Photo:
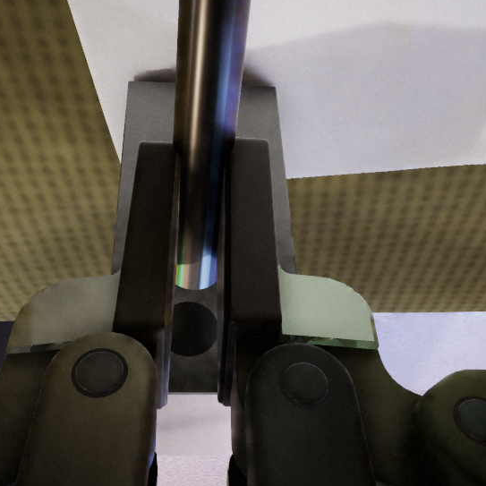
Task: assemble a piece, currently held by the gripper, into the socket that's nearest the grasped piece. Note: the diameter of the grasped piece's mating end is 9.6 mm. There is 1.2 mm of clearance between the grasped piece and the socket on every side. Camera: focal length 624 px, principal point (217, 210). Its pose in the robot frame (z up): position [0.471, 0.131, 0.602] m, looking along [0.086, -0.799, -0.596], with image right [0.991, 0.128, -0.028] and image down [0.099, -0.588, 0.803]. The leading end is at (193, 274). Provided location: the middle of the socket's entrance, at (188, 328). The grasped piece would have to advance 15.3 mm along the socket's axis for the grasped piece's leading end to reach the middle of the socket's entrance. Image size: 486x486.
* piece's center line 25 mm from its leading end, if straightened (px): (199, 189)
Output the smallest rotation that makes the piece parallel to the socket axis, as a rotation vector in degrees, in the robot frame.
[15, 1, 0]
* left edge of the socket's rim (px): (158, 326)
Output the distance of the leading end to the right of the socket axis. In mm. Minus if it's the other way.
0.1
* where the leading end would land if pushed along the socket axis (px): (190, 312)
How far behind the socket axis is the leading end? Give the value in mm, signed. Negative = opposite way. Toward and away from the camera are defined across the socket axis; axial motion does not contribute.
3.5
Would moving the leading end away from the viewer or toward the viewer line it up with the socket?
toward
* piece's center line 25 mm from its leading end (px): (202, 161)
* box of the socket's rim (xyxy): [158, 301, 218, 356]
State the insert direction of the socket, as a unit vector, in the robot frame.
[0.06, -1.00, 0.00]
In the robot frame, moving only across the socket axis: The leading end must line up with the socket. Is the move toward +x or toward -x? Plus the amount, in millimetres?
0.1 mm -x
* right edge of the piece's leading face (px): (219, 275)
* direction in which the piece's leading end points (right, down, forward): [-0.08, 0.78, 0.62]
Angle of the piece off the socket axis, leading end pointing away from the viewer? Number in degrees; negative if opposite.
-15
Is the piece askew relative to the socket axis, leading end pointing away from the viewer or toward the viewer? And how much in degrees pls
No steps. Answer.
15° toward
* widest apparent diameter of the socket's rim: 60 px
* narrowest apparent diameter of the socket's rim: 54 px
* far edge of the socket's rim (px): (190, 301)
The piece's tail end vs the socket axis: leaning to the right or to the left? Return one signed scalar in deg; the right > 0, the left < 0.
0
